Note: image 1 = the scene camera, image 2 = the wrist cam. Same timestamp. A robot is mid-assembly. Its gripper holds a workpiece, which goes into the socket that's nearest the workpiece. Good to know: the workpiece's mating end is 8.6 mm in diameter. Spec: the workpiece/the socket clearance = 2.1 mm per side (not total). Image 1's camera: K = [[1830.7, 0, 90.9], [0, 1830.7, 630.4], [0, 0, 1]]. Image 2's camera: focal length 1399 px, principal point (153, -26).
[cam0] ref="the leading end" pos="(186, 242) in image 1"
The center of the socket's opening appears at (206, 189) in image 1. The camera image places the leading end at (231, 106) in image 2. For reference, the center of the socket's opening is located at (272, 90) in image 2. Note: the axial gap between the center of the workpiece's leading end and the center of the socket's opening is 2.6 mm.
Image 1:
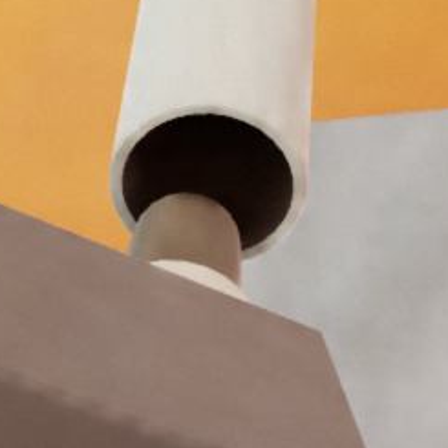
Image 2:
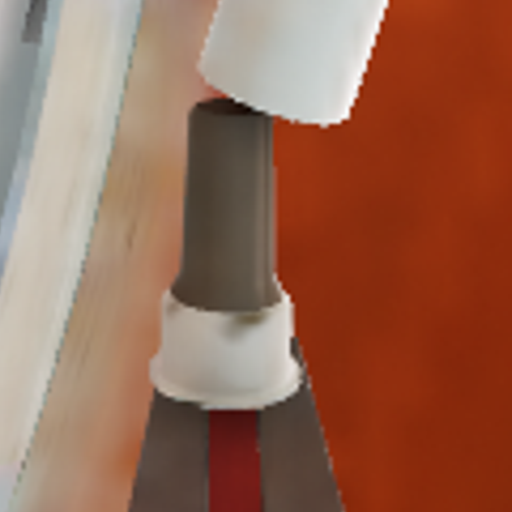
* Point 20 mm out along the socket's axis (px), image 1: (185, 364)
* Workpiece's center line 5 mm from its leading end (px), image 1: (182, 267)
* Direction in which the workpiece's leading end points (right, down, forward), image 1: [0.10, -0.55, 0.83]
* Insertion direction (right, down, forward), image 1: [0.11, -0.76, 0.64]
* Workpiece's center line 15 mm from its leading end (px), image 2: (227, 256)
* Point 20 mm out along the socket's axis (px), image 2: (211, 275)
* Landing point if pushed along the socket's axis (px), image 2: (239, 81)
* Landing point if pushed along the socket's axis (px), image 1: (189, 221)
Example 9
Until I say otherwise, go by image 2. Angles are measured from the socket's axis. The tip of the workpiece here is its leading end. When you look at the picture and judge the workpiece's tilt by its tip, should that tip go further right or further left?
The tip should go further right.
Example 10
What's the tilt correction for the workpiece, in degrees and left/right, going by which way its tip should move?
16° right
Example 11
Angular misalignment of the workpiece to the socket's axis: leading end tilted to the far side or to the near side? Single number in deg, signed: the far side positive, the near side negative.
+3
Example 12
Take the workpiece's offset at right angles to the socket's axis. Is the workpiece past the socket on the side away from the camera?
No
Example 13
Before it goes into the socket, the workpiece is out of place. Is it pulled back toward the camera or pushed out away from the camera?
Pulled back
